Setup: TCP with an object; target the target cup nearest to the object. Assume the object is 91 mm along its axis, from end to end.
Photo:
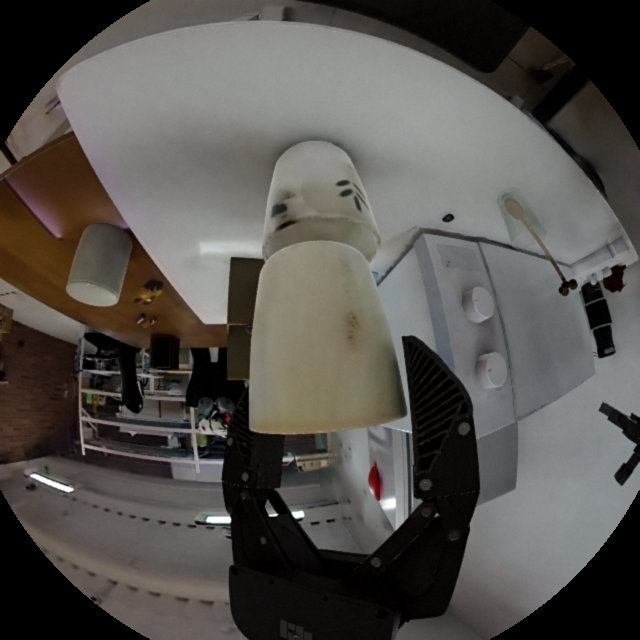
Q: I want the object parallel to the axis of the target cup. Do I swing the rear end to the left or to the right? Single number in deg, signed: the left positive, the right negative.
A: 1

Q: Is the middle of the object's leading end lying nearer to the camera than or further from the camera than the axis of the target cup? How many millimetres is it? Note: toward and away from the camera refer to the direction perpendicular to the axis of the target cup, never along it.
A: 8 mm nearer

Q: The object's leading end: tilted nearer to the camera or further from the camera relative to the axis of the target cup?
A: Further

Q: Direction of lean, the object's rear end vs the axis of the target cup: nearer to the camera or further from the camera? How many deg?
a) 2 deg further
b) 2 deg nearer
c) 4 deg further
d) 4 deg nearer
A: d

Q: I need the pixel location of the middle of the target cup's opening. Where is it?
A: (322, 254)

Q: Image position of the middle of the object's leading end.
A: (314, 271)

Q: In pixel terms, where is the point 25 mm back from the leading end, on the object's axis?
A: (318, 308)

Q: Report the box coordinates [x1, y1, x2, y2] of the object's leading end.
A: [262, 238, 366, 294]

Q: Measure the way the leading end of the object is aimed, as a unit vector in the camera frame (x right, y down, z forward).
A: [-0.09, -0.93, 0.35]

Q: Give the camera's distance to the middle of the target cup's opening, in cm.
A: 17.2 cm

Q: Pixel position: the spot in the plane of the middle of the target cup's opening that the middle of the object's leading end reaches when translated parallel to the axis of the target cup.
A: (313, 248)

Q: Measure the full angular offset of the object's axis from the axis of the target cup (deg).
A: 4

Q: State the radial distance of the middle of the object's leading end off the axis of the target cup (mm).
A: 10
